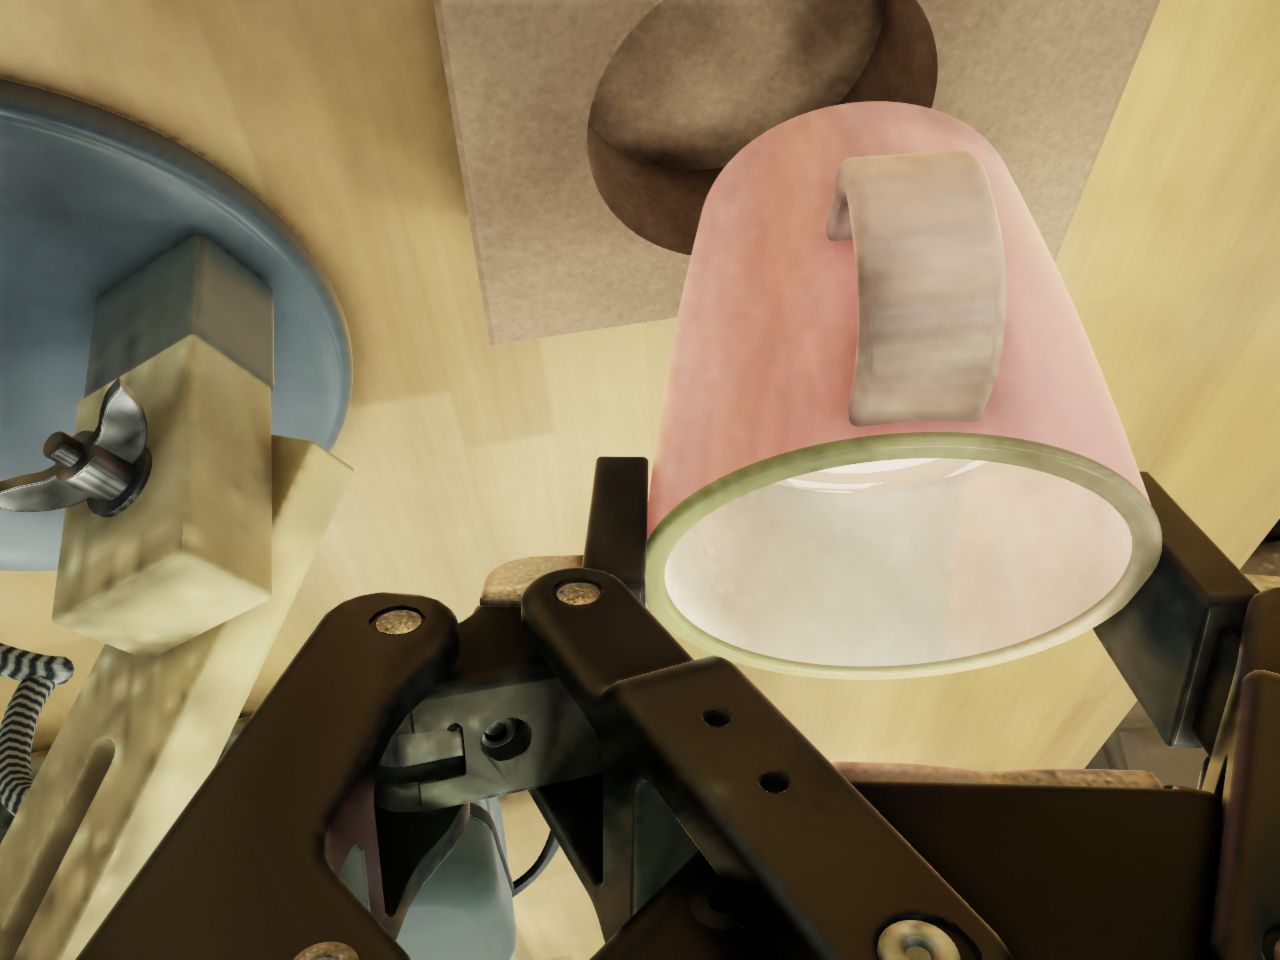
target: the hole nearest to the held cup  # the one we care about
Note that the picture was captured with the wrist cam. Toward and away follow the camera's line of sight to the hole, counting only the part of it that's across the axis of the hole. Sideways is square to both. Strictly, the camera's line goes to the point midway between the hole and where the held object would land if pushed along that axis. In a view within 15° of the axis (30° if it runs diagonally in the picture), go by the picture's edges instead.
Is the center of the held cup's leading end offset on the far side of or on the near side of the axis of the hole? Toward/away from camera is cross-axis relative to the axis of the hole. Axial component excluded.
Far side
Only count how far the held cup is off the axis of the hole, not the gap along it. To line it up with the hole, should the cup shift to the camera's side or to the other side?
the camera's side
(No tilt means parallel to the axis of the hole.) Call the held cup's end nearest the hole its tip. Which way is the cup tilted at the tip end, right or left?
Right
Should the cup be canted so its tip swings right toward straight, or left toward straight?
Left
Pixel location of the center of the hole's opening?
(763, 123)
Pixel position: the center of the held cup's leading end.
(852, 220)
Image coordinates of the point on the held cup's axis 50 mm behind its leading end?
(879, 479)
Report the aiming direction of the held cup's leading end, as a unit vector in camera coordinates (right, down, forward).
[0.03, -0.85, 0.53]
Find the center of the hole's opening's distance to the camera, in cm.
20.0 cm
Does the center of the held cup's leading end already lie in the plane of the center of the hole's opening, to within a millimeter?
No
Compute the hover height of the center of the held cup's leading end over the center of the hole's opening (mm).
21 mm
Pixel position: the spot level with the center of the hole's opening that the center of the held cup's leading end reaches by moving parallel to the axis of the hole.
(815, 138)
